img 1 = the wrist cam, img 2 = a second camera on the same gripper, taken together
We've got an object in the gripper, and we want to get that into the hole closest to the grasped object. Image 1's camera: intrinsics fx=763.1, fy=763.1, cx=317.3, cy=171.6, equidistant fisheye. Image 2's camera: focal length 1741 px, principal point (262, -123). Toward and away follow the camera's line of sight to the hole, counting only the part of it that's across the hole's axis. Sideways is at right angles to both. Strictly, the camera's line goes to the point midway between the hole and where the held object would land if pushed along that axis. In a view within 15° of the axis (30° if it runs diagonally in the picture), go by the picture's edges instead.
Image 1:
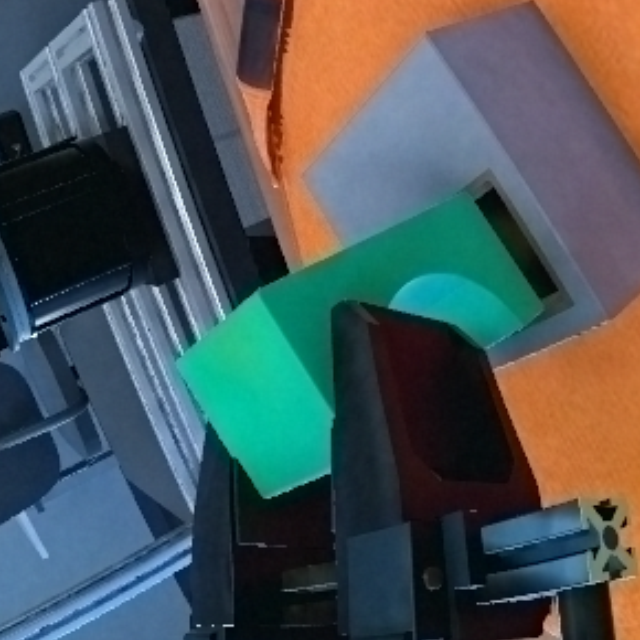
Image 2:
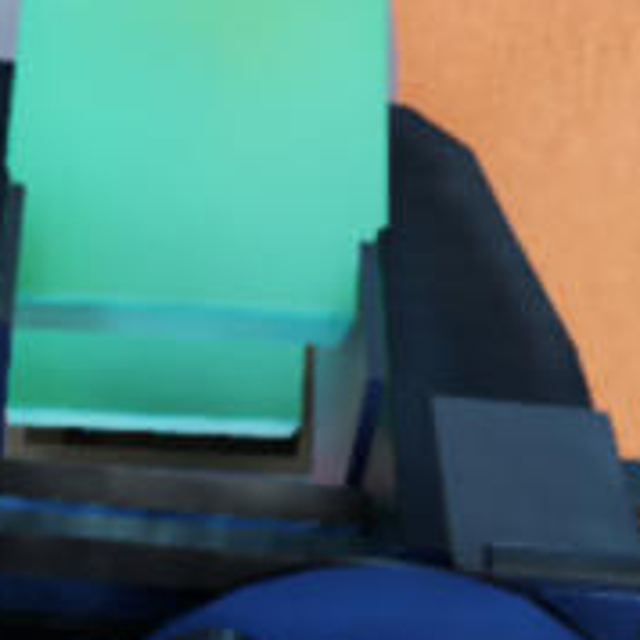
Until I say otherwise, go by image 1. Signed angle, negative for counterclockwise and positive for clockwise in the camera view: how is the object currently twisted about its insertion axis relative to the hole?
-2°

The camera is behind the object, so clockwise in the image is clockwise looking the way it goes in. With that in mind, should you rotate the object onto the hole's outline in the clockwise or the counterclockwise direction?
Rotate it in the clockwise direction.

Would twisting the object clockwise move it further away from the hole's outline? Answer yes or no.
No

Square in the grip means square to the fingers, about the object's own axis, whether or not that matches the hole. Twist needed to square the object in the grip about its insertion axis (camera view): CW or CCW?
CW

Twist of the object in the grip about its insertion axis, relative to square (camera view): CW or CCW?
CCW

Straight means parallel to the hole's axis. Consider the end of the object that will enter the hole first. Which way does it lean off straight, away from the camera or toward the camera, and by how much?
Away from the camera, 13°

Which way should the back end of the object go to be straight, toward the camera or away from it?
Away from the camera, by 13°.

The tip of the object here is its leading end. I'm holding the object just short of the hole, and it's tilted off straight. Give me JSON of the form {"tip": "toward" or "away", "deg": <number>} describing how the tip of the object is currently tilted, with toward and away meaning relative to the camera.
{"tip": "away", "deg": 13}
